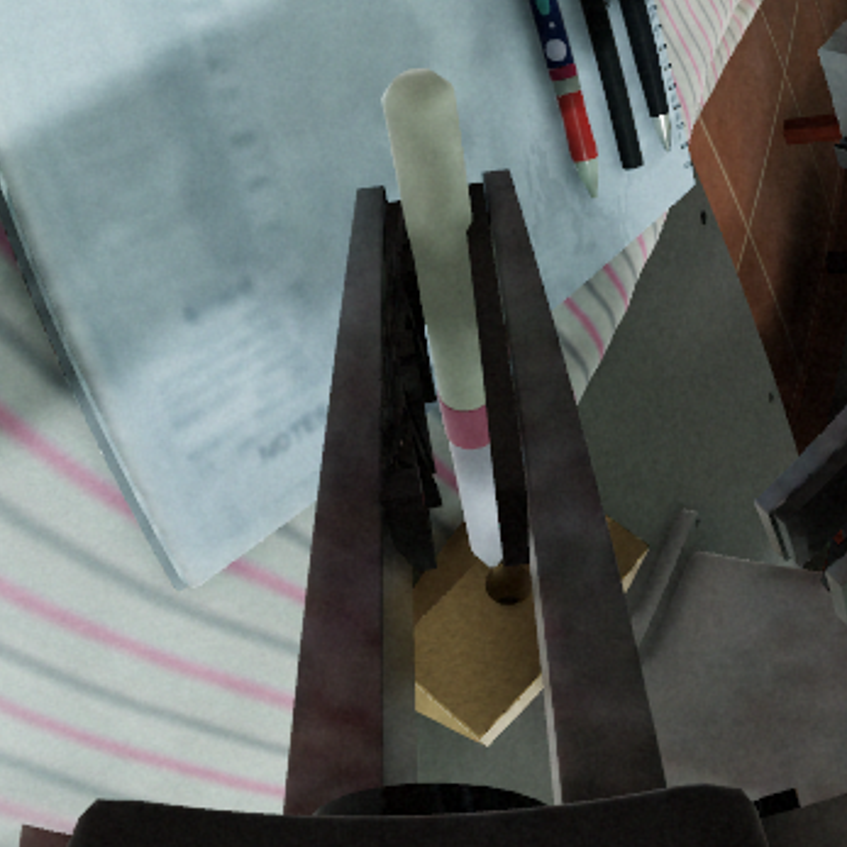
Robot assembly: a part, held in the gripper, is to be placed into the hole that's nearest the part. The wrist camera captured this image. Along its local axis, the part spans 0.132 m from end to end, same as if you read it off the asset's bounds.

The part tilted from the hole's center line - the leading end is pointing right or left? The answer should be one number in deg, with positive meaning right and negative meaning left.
1
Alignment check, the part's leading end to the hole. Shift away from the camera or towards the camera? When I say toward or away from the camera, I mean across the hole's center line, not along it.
towards
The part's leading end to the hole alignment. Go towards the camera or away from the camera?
towards
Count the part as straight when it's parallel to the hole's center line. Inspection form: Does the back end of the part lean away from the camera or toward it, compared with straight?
The back end leans 7° away from the camera.
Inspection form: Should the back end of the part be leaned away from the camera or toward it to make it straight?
The back end should be leaned 7° toward the camera.
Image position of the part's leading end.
[492, 561]
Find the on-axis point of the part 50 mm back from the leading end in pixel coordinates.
[477, 461]
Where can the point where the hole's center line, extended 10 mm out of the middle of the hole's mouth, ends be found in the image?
[508, 573]
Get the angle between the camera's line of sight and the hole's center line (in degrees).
14°
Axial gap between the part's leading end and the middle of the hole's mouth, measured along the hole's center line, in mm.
Unclear from nearly end-on: roughly 0 to 8 mm. A look from the side would settle it.
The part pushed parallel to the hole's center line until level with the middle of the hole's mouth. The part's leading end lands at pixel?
[492, 563]
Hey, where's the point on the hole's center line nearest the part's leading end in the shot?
[509, 582]
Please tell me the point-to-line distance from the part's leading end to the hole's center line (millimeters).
7 mm
